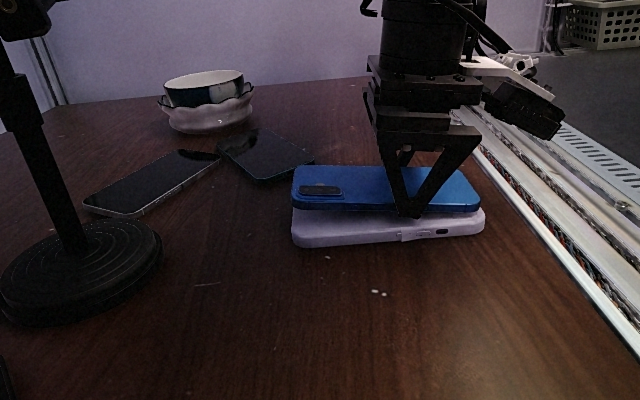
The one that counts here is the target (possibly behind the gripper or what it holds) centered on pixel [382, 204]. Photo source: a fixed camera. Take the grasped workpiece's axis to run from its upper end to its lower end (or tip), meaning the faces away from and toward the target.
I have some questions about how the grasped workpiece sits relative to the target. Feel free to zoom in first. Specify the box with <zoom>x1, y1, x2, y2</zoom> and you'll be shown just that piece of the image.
<zoom>210, 50, 520, 360</zoom>
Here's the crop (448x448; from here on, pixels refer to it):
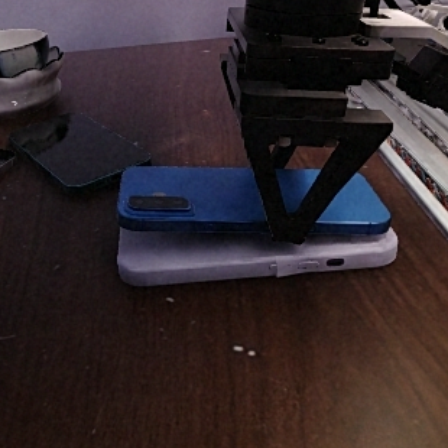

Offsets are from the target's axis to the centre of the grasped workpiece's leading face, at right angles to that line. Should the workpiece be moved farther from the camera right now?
No

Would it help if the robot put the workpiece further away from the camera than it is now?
No

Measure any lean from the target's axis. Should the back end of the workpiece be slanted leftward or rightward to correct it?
It should be slanted leftward.

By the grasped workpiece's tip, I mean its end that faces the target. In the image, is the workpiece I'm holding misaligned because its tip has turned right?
No

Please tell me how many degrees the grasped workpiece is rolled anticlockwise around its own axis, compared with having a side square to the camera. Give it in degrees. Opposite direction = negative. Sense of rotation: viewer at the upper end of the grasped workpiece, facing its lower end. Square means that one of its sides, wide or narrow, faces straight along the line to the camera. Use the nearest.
9

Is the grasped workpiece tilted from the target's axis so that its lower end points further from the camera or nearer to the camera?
nearer

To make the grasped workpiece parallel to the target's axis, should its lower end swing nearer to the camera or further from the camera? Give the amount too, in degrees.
2 deg further

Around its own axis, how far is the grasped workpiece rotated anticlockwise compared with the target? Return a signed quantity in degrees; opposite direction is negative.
-1

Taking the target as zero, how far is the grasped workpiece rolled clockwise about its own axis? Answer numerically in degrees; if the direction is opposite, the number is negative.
1

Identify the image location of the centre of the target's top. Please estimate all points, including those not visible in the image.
(249, 223)

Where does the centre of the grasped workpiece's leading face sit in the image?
(247, 203)

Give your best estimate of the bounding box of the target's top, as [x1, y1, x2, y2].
[115, 184, 406, 271]

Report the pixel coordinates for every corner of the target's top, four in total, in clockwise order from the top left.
(122, 205), (362, 184), (406, 246), (115, 271)

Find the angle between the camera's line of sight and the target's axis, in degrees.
60

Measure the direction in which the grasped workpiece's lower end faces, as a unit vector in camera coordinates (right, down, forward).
[-0.01, 0.89, 0.46]

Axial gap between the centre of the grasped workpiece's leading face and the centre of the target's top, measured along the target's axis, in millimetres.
10.3 mm

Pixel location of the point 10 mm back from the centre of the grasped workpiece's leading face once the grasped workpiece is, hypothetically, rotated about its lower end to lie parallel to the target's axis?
(246, 188)

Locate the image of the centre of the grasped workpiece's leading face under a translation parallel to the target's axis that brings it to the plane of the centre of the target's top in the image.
(247, 219)
